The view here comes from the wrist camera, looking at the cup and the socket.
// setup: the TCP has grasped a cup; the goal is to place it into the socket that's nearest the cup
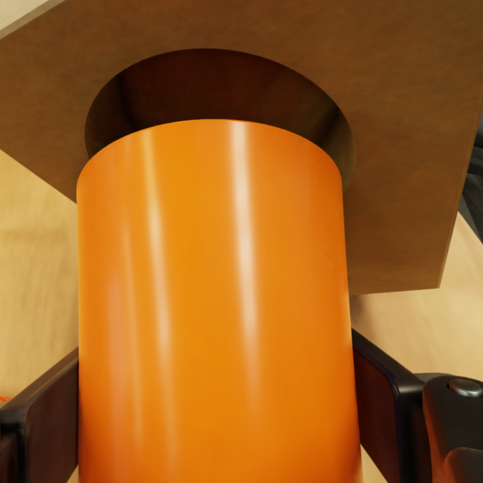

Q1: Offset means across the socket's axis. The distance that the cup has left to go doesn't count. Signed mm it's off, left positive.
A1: 1 mm
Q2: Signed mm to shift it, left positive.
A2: -1 mm
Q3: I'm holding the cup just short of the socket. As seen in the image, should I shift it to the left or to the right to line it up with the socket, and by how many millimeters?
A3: To the right, 1 mm
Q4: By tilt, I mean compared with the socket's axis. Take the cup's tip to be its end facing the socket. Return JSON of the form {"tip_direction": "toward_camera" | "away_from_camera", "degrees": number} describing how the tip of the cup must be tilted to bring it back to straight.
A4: {"tip_direction": "away_from_camera", "degrees": 6}
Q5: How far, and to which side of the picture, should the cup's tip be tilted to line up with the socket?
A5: 8° to the right
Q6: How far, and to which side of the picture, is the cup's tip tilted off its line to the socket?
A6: 8° to the left
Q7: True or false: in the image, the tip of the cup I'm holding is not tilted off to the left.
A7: False
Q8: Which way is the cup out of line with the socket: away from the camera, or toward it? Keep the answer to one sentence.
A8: It is out of line away from the camera.
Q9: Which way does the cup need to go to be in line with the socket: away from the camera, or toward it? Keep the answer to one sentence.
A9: It needs to go toward the camera.
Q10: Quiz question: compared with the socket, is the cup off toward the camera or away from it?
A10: Away from it
